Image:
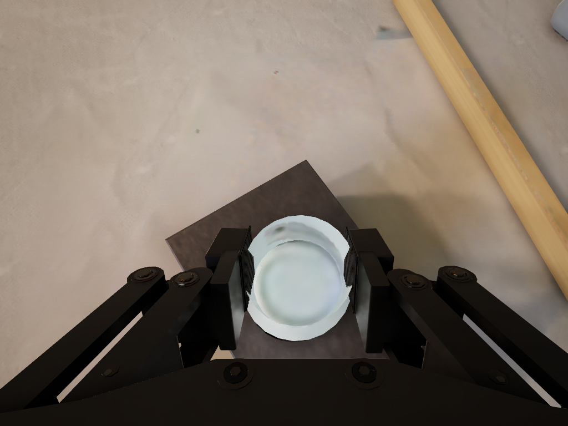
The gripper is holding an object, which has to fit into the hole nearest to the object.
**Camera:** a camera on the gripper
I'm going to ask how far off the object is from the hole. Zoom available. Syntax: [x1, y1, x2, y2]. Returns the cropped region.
[200, 200, 390, 390]
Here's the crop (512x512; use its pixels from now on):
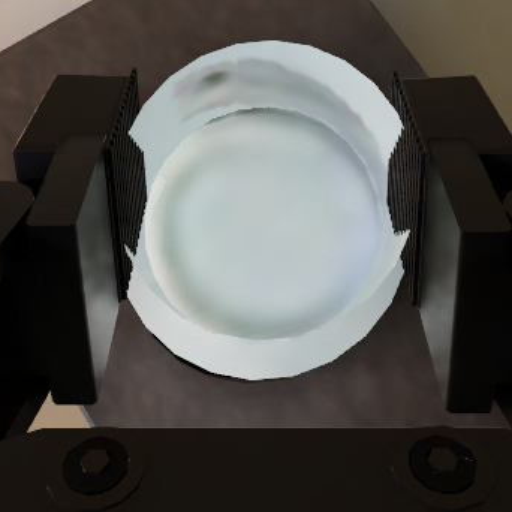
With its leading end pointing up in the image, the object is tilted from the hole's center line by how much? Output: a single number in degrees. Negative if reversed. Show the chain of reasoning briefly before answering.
Leading end at (259, 240)
30 mm back along its center line: (260, 210)
If it were straight, that would be at (294, 210)
The difference has a component of 0.8 px down in the image
At about 8.74 px/mm, that's 0.8 / 8.74 = 0.1 mm
Its rear end leans asin(0.1 / 30) = 0° that way
Answer: 0
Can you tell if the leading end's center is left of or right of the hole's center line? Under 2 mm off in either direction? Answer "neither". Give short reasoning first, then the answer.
Leading end at (259, 240), hole at (255, 242)
Gap along the axis ≈ 2.4 mm
Pushed straight in, it lands at (257, 242)
Its miss has a component of 2.1 px right
Scale that way ≈ 6.57 px/mm
Offset = 2.1 / 6.57 = 0.3 mm
Answer: neither
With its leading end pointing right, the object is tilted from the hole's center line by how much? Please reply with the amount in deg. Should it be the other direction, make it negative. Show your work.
Leading end at (259, 240)
30 mm back along its center line: (260, 210)
If it were straight, that would be at (294, 210)
The difference has a component of 34.3 px left
At about 8.57 px/mm, that's 34.3 / 8.57 = 4.0 mm
Its rear end leans asin(4.0 / 30) = 8° that way, so its leading end points right
Answer: 8
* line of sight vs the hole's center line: 10°
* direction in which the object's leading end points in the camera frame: [0.04, 0.34, 0.94]
